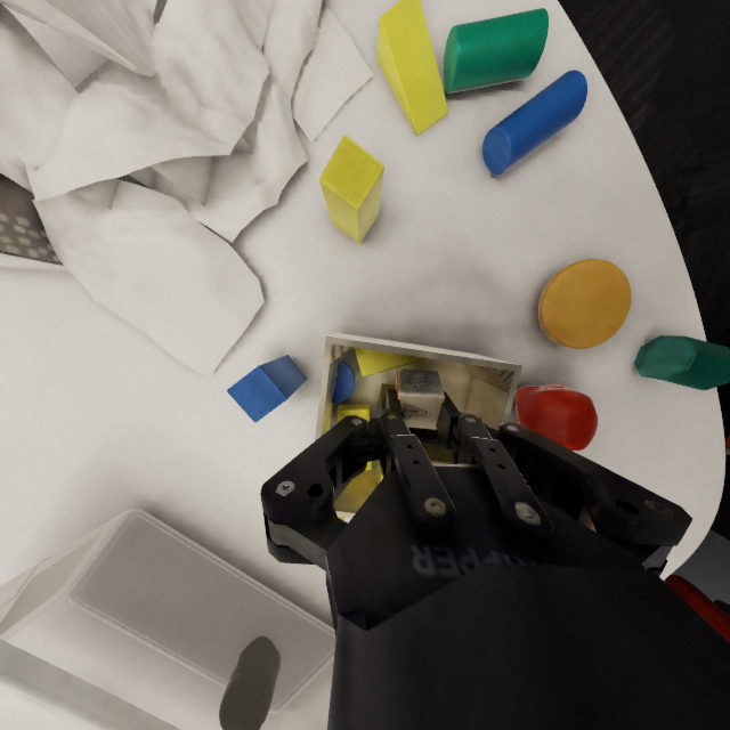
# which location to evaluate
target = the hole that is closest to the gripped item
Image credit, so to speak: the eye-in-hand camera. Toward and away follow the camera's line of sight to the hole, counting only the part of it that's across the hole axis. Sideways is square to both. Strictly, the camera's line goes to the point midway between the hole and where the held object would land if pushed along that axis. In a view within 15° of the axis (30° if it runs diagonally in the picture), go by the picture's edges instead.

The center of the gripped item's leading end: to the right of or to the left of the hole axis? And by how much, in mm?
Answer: left, 0.5 mm

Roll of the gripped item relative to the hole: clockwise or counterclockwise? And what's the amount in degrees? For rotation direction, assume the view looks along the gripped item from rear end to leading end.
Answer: clockwise, 3°

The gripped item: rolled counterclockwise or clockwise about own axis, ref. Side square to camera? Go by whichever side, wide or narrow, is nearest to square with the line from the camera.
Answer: counterclockwise

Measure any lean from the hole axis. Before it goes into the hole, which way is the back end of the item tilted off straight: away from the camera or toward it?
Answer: The back end is tilted 7° away from the camera.

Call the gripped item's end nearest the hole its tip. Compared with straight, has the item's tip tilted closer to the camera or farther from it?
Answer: Closer to the camera.

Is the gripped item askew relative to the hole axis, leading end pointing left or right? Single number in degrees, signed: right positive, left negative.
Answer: 9
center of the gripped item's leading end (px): (413, 413)
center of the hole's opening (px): (412, 417)
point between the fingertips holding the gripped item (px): (414, 402)
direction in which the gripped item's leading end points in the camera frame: [-0.02, 0.84, 0.54]
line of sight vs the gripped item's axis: 47°
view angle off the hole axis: 38°
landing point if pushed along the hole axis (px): (412, 416)
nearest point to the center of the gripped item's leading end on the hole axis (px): (413, 413)
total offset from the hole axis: 0.6 mm
